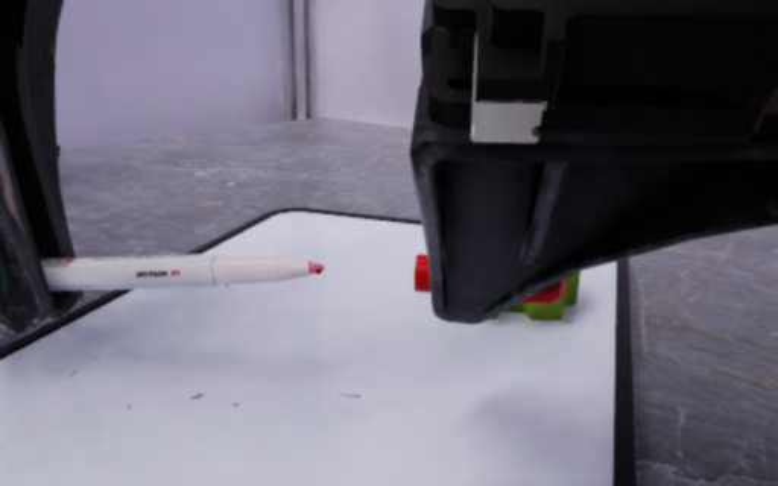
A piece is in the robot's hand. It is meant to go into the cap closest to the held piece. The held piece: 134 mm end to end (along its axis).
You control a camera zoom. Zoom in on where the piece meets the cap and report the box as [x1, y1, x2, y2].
[220, 180, 460, 420]
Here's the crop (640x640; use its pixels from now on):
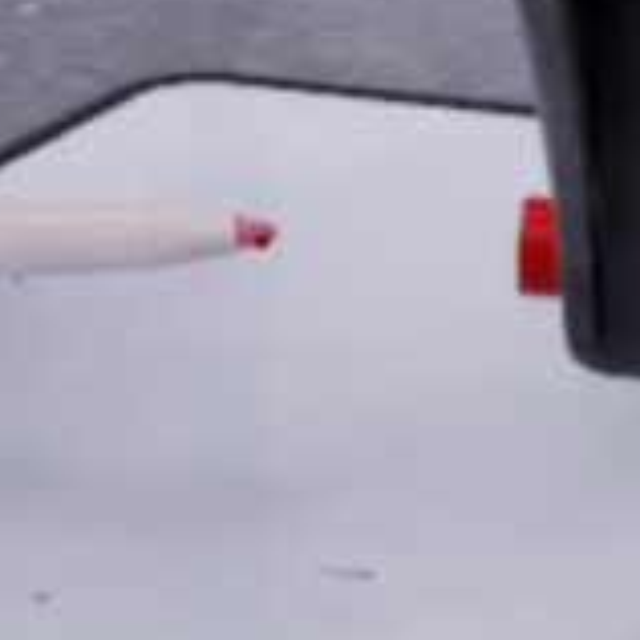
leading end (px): [276, 233]
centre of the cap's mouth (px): [523, 245]
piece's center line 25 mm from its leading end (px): [60, 238]
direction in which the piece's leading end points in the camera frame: [0.99, -0.03, -0.15]
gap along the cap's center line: 27.8 mm
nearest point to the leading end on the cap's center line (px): [265, 232]
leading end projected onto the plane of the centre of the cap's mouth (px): [527, 246]

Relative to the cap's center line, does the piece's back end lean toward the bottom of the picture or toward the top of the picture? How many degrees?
down, 4.2°

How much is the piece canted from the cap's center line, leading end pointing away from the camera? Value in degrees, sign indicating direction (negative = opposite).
-0.9

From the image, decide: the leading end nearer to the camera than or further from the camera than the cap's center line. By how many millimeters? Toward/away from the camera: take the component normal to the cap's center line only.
Unclear from this view: probably between 10.0 mm nearer and 9.0 mm further. I'd look again from closer, or from another side.
